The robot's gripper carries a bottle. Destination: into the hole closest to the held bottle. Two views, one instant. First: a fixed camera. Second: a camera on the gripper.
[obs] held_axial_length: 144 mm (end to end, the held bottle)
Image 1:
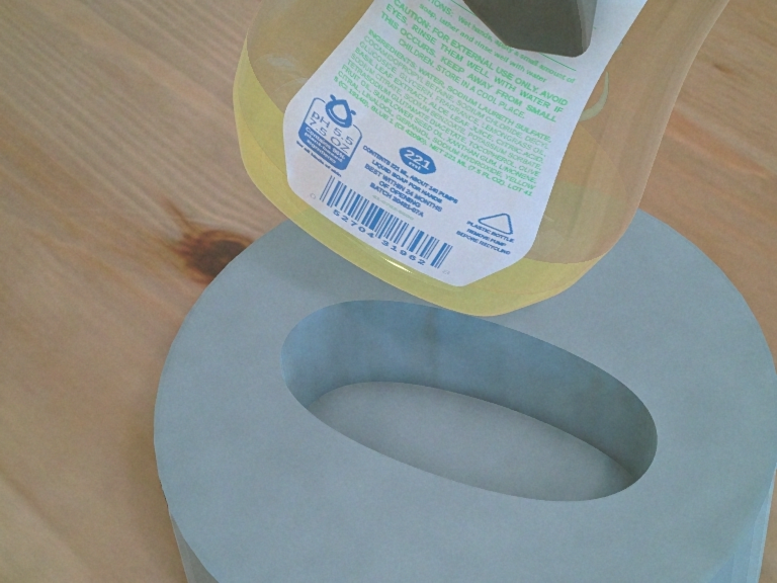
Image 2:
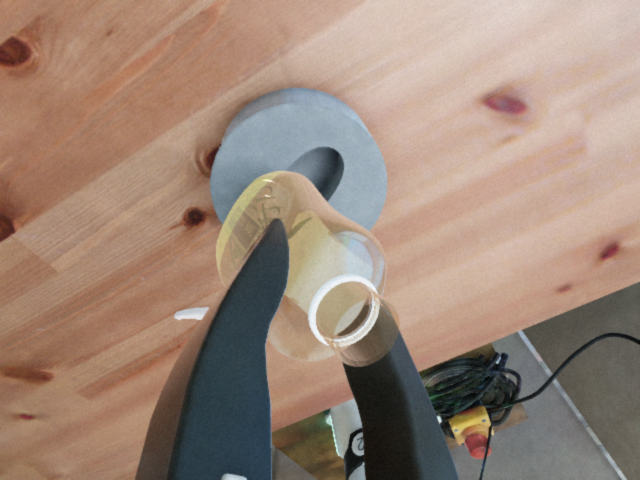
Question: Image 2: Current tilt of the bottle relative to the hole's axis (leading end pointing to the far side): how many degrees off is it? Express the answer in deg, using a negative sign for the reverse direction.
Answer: 18.0

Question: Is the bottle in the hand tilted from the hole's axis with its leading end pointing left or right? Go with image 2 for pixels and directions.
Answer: left

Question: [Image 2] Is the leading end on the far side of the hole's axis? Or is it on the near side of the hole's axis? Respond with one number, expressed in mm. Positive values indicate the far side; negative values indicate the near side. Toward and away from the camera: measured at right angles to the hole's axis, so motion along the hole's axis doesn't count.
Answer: 7.4

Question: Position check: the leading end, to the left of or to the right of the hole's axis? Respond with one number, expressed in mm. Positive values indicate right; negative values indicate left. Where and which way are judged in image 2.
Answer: -29.2

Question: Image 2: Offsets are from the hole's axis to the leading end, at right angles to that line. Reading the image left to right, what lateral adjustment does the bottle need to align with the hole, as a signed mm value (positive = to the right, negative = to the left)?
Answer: +29.2 mm

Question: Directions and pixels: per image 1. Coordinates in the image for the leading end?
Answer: [395, 198]

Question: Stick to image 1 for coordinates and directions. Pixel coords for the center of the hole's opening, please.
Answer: [464, 396]

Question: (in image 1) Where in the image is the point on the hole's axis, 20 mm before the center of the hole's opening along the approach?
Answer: [460, 331]

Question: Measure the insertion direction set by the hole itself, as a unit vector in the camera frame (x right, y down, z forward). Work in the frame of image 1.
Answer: [0.06, 0.64, 0.77]

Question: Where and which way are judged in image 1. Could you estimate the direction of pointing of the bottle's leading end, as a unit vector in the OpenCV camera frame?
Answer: [-0.27, 0.43, 0.86]

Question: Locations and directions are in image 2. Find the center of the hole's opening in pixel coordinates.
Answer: [300, 194]

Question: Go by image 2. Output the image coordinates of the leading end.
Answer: [255, 223]

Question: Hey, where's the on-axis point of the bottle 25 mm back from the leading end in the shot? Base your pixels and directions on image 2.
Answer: [265, 232]

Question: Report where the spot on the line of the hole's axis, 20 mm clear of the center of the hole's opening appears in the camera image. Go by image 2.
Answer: [301, 208]

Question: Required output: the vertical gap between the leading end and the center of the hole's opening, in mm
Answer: 27.4

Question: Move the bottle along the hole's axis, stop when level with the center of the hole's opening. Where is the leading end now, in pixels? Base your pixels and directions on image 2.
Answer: [258, 202]

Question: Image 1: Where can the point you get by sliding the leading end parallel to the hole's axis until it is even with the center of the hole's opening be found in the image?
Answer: [403, 289]

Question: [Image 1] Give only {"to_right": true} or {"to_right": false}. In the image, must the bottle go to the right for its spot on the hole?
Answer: {"to_right": true}

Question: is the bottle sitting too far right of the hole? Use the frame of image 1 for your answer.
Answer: no

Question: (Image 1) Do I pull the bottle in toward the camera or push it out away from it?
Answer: Pull it in toward the camera, 28.3 mm.

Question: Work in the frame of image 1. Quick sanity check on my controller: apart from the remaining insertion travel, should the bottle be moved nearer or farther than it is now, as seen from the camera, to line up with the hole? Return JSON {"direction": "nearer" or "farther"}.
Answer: {"direction": "nearer"}
